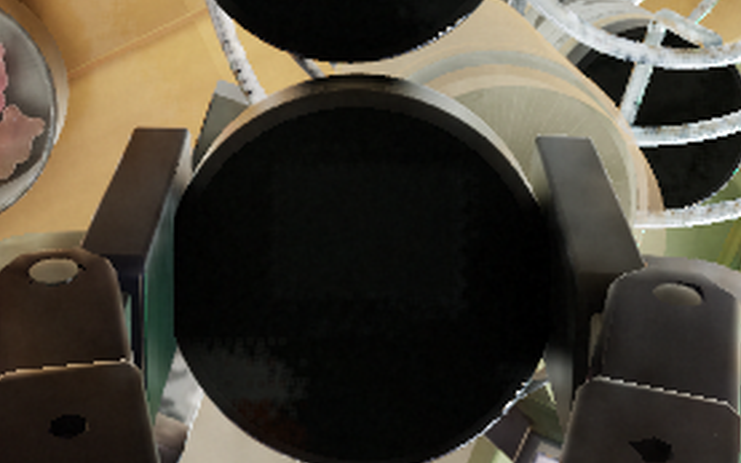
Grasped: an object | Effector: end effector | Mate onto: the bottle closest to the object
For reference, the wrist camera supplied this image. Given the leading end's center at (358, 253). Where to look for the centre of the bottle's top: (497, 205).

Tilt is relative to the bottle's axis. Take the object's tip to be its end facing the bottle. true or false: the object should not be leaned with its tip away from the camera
true
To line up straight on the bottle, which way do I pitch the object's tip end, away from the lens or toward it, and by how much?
Toward the lens, 3.2°
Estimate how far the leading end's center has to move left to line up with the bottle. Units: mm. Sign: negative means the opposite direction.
-19.3
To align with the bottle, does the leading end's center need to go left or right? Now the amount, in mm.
19.3 mm right
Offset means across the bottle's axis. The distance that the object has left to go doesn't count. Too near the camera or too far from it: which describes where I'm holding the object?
Too near the camera.
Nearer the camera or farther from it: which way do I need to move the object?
Farther from it.
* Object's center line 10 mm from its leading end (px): (357, 279)
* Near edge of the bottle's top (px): (455, 80)
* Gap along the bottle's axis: 23.3 mm
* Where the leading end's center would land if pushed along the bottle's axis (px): (350, 198)
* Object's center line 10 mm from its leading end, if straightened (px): (363, 282)
